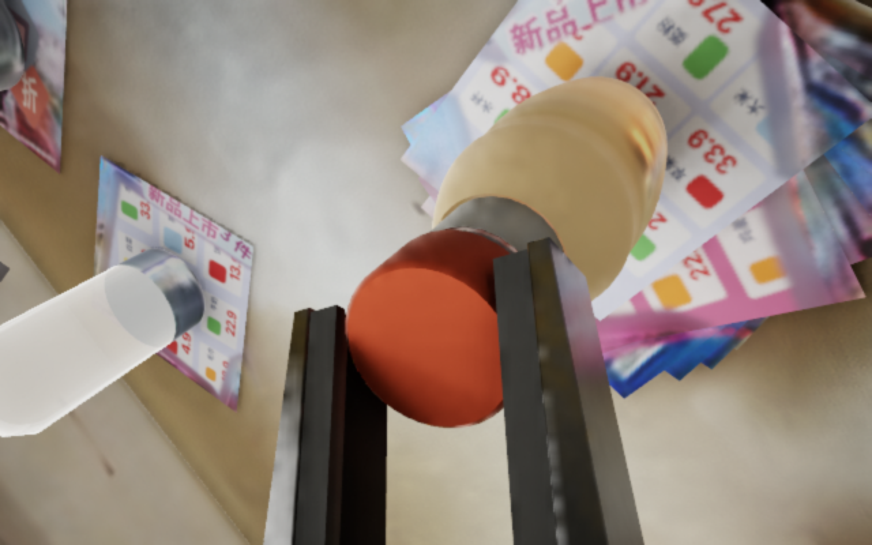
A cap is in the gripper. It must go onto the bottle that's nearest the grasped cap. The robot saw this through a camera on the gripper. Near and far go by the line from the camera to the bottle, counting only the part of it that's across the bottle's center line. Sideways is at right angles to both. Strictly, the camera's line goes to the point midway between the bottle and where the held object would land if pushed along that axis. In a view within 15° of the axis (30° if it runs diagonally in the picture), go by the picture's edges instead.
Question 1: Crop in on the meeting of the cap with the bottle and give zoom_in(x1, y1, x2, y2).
zoom_in(350, 110, 660, 420)
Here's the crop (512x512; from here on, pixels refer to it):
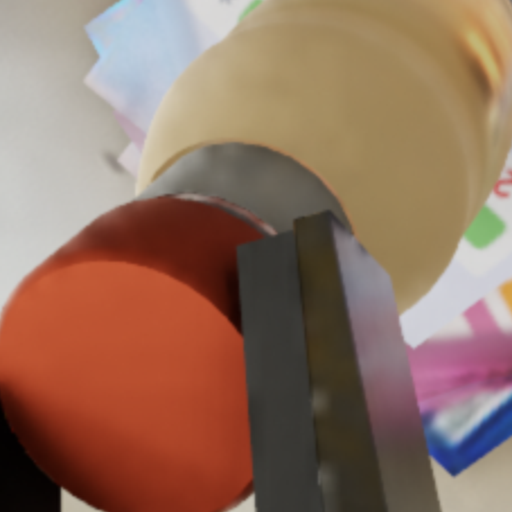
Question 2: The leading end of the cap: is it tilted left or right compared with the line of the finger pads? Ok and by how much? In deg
1 degree right
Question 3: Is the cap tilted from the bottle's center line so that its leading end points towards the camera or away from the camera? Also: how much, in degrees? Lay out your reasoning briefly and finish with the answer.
Leading end at (179, 331)
20 mm back along its center line: (126, 397)
If it were straight, that would be at (116, 407)
The difference has a component of 12.8 px towards the camera
At about 5.75 px/mm, that's 12.8 / 5.75 = 2.2 mm
Its back end leans asin(2.2 / 20) = 6° that way, so its leading end points away from the camera
=> 6 degrees away
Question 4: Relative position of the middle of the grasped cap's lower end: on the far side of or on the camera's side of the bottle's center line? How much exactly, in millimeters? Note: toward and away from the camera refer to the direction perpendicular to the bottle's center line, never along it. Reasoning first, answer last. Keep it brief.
Leading end at (179, 331), bottle at (203, 300)
Gap along the axis ≈ 6.4 mm
Pushed straight on, it lands at (196, 310)
Its miss has a component of 11.9 px away from the camera
Scale that way ≈ 5.46 px/mm
Offset = 11.9 / 5.46 = 2.2 mm
=> 2.2 mm to the far side
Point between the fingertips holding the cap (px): (139, 307)
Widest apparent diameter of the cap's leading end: 281 px
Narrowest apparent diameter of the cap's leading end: 237 px
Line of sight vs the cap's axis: 32 degrees
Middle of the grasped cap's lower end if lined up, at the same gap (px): (186, 321)
